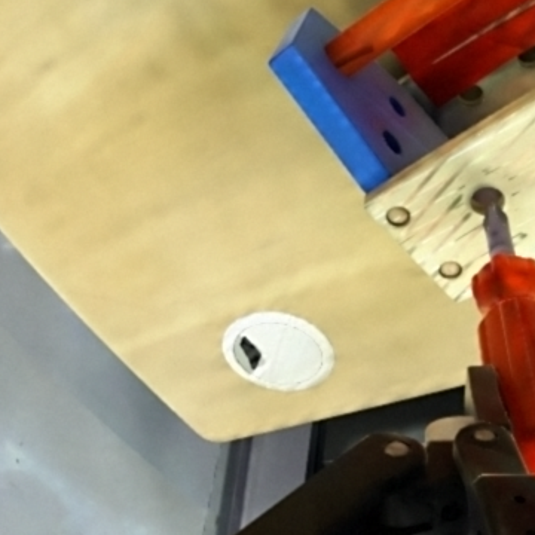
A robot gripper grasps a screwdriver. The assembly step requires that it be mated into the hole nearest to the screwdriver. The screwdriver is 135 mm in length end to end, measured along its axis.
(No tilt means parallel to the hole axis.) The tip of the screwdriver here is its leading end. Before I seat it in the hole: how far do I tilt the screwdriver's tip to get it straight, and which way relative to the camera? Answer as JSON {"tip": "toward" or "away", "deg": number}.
{"tip": "toward", "deg": 7.0}
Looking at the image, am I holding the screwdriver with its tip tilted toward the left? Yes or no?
Yes
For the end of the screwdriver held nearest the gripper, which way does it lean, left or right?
right
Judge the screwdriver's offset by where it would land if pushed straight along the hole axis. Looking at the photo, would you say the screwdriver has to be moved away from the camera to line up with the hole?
Yes
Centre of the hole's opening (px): (487, 201)
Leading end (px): (492, 207)
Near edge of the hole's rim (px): (485, 187)
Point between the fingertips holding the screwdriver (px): (529, 396)
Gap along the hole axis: 9.4 mm
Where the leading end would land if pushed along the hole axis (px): (490, 194)
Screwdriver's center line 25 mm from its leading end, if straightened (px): (497, 245)
